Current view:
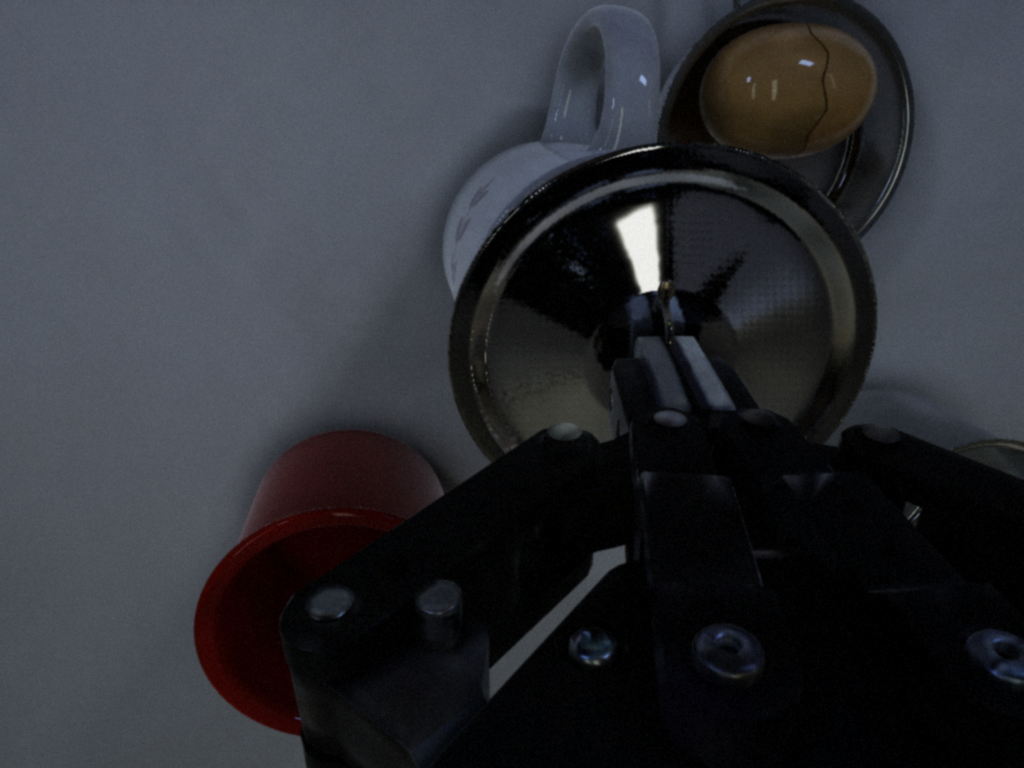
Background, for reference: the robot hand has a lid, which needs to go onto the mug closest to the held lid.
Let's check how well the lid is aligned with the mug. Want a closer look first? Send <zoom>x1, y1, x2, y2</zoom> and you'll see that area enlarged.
<zoom>390, 0, 940, 550</zoom>
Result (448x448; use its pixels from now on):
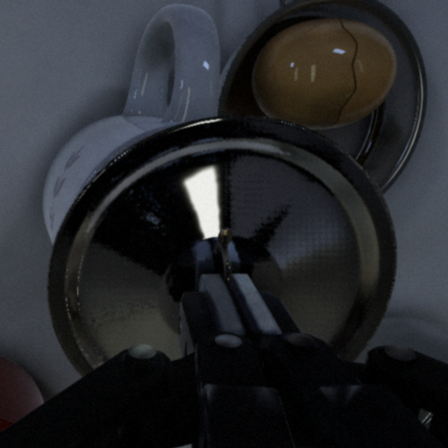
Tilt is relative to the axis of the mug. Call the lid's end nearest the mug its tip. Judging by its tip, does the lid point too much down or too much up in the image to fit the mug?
up
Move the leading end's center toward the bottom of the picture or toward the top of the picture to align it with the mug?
Up
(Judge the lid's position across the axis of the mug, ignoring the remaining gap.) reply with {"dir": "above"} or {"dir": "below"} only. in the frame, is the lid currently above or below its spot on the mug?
{"dir": "below"}
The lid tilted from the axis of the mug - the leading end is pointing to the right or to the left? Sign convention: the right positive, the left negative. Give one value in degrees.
9
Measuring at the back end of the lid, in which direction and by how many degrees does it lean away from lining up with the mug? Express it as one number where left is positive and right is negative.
+9°
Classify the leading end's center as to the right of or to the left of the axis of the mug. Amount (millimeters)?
2 mm right
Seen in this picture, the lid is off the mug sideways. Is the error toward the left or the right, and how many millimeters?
Toward the right, 2 mm
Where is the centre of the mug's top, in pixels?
[184, 251]
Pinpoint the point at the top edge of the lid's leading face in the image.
[234, 141]
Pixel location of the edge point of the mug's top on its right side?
[298, 246]
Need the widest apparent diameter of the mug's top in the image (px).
246
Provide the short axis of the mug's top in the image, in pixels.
225
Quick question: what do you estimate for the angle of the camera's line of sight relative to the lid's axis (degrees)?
29
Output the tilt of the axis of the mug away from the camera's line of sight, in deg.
22
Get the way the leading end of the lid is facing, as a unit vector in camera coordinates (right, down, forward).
[0.01, -0.50, 0.87]
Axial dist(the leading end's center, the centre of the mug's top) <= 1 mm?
No
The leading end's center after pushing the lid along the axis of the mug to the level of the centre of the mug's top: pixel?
[189, 261]
